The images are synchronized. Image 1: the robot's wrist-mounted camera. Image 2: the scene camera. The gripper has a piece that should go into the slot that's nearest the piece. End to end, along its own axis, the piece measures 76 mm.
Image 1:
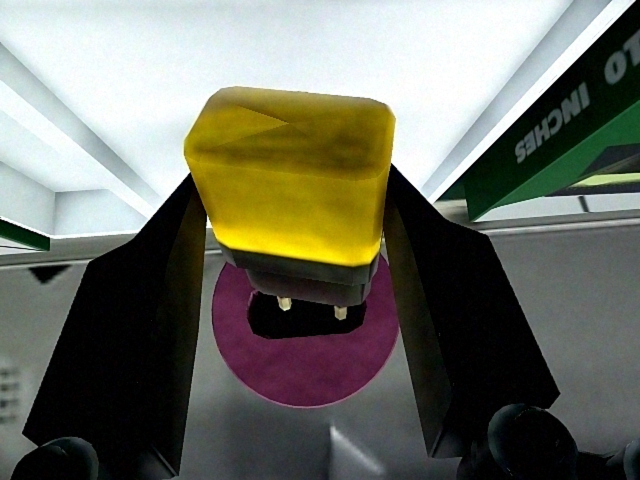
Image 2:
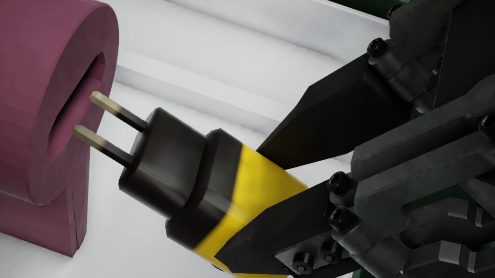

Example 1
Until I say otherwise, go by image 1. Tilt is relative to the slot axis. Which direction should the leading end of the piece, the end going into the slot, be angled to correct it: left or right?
left
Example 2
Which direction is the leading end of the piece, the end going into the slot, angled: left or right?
right
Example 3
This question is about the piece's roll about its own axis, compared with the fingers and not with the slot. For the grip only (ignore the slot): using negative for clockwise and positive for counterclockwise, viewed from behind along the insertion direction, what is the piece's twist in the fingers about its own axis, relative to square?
-16°
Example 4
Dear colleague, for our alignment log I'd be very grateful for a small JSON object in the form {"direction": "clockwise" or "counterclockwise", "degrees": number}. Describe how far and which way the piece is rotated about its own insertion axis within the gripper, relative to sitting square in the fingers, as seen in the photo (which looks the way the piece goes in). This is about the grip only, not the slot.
{"direction": "clockwise", "degrees": 16}
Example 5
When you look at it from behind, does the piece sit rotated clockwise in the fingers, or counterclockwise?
clockwise
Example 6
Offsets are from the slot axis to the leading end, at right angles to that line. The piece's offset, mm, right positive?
2 mm
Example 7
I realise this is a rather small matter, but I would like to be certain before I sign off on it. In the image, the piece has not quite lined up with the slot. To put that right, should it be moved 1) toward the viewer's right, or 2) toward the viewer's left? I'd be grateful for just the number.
2
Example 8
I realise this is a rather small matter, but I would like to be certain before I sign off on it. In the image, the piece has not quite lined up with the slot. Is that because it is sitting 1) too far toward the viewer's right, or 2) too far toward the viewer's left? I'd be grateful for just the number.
1
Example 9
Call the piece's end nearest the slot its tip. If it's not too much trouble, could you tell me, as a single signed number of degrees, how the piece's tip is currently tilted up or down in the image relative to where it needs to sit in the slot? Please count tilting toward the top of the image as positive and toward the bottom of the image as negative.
-24°
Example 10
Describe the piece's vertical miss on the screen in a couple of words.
Too far down
